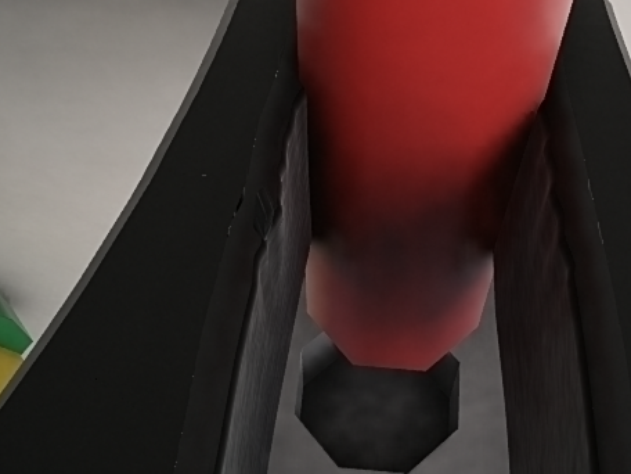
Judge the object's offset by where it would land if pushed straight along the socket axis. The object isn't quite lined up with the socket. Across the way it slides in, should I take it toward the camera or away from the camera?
toward
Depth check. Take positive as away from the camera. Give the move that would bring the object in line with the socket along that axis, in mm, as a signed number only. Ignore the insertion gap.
-3.0
